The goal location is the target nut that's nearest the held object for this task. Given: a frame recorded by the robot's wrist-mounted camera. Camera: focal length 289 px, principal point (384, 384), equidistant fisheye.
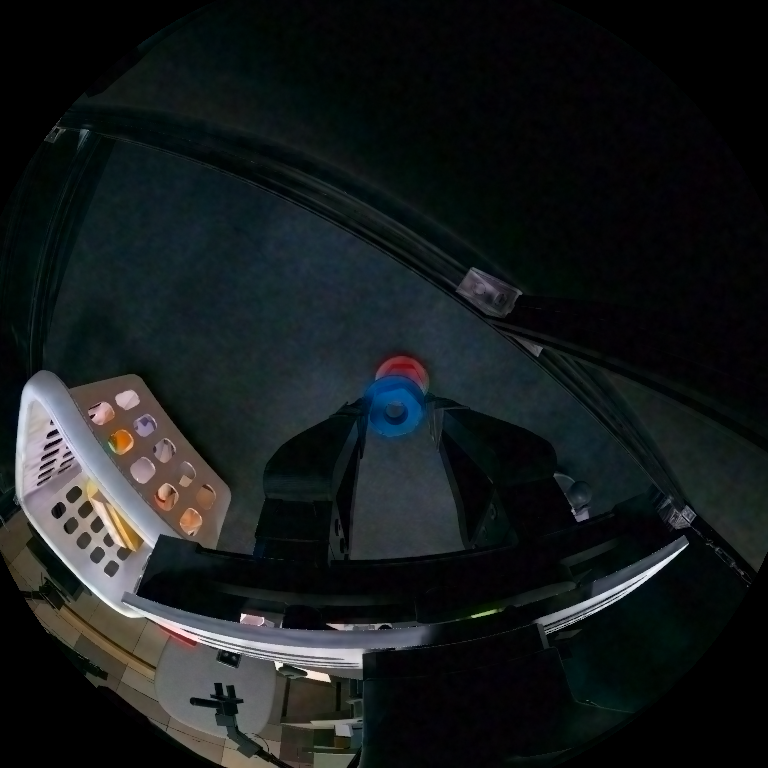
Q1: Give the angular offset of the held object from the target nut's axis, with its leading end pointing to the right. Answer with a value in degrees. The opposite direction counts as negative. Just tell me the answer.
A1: -1

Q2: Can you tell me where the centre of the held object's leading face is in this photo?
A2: (393, 405)

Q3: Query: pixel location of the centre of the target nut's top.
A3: (403, 386)

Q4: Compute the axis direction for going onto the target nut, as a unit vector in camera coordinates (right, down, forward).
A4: [-0.05, -0.31, 0.95]

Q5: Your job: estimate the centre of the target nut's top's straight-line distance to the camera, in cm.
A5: 18.0 cm

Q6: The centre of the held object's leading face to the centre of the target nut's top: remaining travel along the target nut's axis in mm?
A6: 26 mm

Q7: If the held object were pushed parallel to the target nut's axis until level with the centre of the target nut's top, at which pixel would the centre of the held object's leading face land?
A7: (390, 390)
